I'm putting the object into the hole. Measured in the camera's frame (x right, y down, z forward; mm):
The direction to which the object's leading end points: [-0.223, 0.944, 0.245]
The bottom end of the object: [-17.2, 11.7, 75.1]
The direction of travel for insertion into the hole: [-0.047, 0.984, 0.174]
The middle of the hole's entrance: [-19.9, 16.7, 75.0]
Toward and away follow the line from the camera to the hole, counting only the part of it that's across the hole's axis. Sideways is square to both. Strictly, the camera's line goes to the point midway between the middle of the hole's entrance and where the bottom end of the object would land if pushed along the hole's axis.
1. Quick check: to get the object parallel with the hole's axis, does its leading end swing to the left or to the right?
Right

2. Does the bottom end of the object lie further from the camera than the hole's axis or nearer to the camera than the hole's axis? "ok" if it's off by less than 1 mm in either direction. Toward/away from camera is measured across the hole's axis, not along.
ok

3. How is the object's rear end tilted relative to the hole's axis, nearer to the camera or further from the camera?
Nearer

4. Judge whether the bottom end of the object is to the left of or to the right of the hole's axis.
Right
